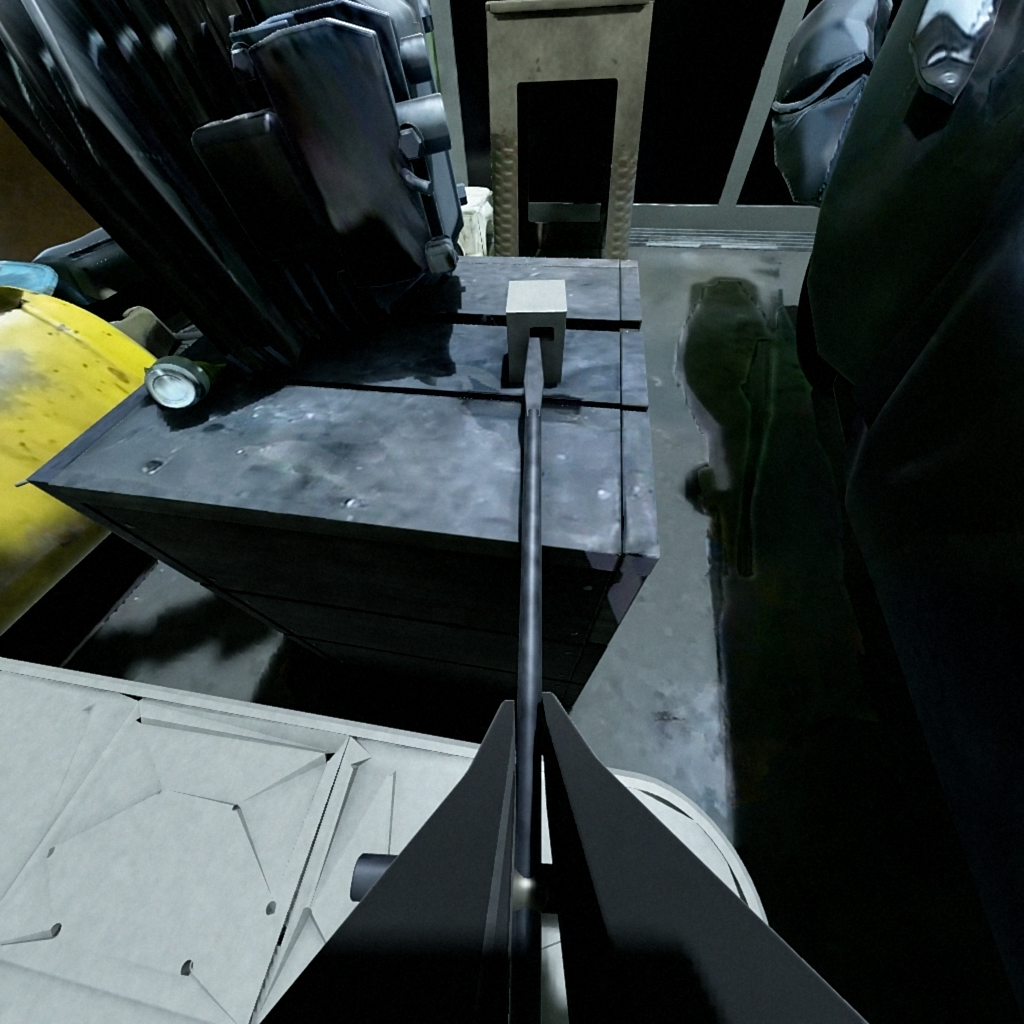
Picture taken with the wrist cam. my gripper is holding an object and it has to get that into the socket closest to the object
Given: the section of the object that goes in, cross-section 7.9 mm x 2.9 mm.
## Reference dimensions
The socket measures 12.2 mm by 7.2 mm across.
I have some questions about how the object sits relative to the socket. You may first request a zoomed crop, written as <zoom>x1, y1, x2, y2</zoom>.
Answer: <zoom>480, 290, 580, 390</zoom>
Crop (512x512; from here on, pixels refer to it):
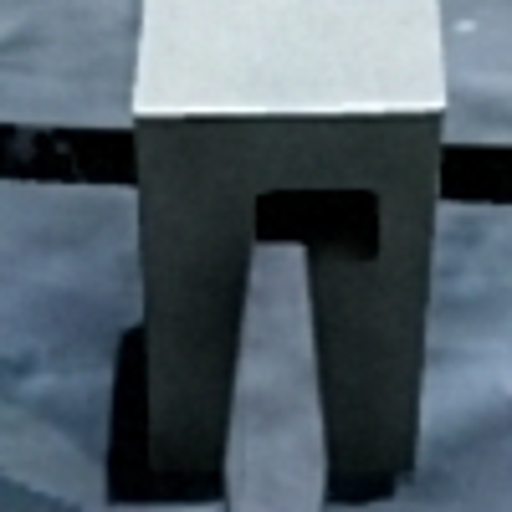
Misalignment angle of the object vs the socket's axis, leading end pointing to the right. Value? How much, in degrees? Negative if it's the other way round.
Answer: 0
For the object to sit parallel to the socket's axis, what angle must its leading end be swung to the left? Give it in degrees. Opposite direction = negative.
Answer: 0
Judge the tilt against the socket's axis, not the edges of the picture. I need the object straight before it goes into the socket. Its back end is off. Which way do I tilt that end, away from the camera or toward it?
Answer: Toward the camera.
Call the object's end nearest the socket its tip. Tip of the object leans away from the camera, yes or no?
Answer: No
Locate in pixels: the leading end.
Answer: [277, 246]
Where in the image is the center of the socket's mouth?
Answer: [316, 228]
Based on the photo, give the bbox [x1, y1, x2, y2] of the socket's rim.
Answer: [252, 189, 383, 265]
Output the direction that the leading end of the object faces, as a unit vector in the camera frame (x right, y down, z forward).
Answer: [0.04, -0.88, 0.46]
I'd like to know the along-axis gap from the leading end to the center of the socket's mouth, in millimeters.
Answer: 3.3 mm
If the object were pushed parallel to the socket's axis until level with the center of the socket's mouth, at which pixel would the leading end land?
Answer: [278, 228]
